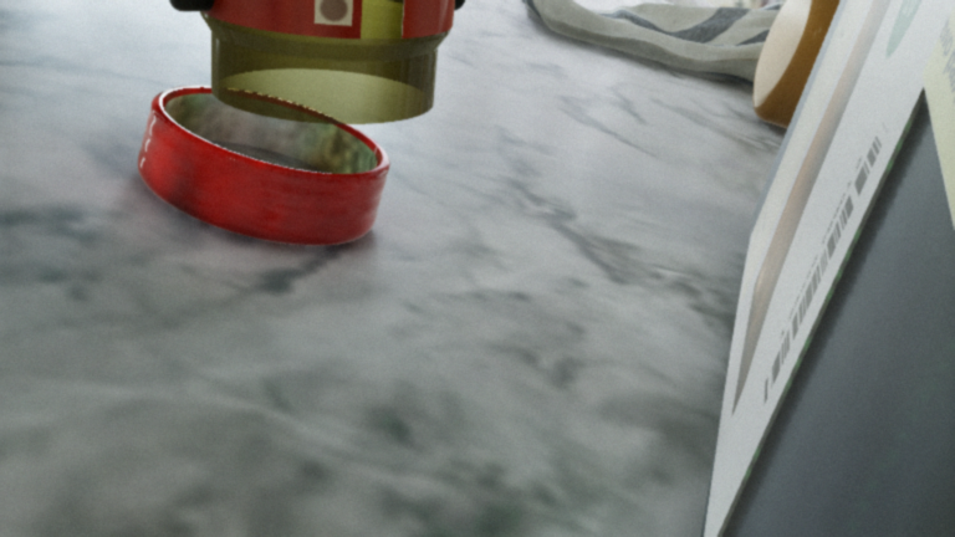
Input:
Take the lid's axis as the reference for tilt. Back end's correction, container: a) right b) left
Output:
a
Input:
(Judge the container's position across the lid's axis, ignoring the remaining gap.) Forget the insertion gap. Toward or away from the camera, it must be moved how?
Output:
Toward the camera
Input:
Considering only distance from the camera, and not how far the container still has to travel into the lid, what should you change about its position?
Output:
Move it closer to the camera
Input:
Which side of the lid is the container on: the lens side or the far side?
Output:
the far side
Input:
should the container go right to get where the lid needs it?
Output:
no
